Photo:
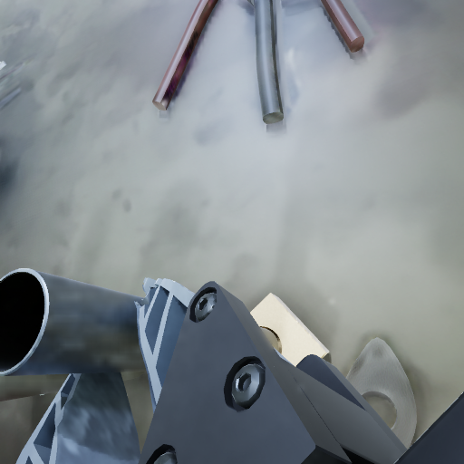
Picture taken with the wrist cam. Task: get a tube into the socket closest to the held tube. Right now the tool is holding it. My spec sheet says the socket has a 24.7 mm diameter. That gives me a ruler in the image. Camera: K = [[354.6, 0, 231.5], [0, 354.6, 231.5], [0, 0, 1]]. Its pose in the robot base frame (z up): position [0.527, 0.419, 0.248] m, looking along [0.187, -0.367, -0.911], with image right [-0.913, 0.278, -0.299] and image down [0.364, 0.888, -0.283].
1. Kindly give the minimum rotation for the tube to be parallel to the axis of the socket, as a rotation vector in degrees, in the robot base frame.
[-4, -5, 0]

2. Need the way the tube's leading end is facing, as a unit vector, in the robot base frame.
[-0.09, 0.08, -0.99]

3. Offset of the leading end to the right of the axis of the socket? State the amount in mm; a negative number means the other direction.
0.3

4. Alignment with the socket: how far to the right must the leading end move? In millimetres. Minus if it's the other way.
-0.3

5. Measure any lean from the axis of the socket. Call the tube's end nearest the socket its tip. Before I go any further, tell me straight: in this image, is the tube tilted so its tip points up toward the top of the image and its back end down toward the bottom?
No

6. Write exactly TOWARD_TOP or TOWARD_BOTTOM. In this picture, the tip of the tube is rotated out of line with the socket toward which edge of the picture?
TOWARD_BOTTOM

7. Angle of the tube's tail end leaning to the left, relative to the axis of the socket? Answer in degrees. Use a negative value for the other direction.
6

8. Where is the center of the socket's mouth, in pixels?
(261, 347)

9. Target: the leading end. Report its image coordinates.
(260, 347)

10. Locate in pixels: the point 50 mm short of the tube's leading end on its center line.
(225, 343)

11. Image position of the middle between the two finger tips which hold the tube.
(126, 308)

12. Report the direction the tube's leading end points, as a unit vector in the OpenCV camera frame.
[0.40, 0.32, 0.86]

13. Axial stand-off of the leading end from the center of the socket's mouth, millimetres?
Unclear when looking along the axis: roughly 0 to 14 mm. A side view would settle it.

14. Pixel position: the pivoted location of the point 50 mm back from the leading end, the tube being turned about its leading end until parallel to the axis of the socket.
(236, 348)

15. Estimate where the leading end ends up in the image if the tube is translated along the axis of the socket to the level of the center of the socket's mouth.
(261, 347)
